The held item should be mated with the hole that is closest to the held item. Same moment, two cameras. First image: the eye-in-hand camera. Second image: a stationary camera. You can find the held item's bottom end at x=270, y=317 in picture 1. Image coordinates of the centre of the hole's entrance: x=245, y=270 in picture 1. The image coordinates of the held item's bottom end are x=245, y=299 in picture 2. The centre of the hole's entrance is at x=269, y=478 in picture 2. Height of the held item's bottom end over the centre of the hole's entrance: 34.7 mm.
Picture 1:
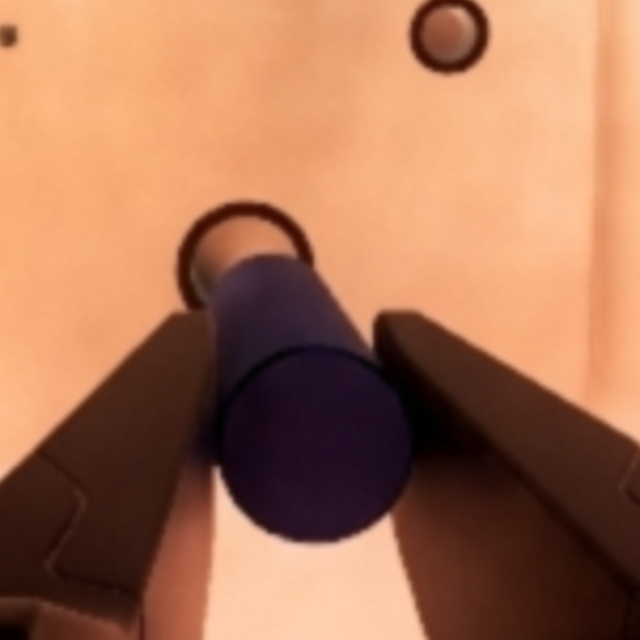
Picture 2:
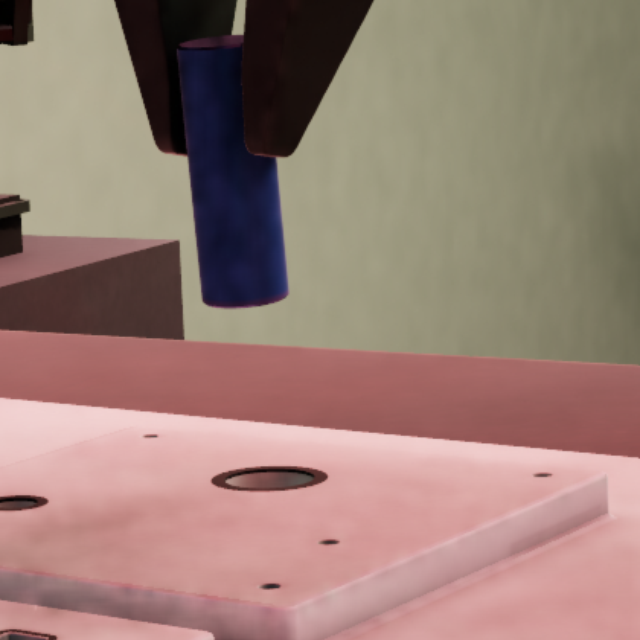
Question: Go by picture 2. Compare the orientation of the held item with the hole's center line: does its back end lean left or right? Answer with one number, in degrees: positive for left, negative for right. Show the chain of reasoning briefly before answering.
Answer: Leading end at x=245, y=299
30 mm back along its center line: x=230, y=141
If it were straight, that would be at x=238, y=140
The difference has a component of 8.3 px left
At about 5.39 px/mm, that's 8.3 / 5.39 = 1.5 mm
Its back end leans asin(1.5 / 30) = 3° that way, so its leading end points right
=> 3
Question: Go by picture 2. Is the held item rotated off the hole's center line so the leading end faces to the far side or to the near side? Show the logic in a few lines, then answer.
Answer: If it were straight, the held item would be seen about 81° from end-on
It's seen about 78° from end-on
Its back end leans 81 - 78 = 3° to the near side, so its leading end points to the far side
=> far side
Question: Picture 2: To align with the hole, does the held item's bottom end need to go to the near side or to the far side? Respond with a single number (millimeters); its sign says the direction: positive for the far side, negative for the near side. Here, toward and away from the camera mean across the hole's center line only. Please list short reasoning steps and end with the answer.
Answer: Picture 2: leading end at x=245, y=299, hole at x=269, y=478
Picture 1: leading end at x=270, y=317, hole at x=245, y=270
Let g be the gap along the axis, d the offset away from picture 2's camera, and s the offset to the right in picture 2
s ≈ -2.9 mm
In picture 2 it looks 33.6 mm out along the axis: 0.98 g + 0.21 d = 33.6
In picture 1 it looks 6.3 mm out along the axis: 0.25 g + 0.88 d + 0.4 s = 6.3
Solving: g = 34.6 mm, d = -1.3 mm
=> 1.3
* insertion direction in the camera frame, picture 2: [0.05, 0.99, 0.13]
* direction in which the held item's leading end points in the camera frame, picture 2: [0.11, 0.98, 0.18]
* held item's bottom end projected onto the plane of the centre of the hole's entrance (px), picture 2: x=254, y=480
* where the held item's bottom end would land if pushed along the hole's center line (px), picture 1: x=255, y=253
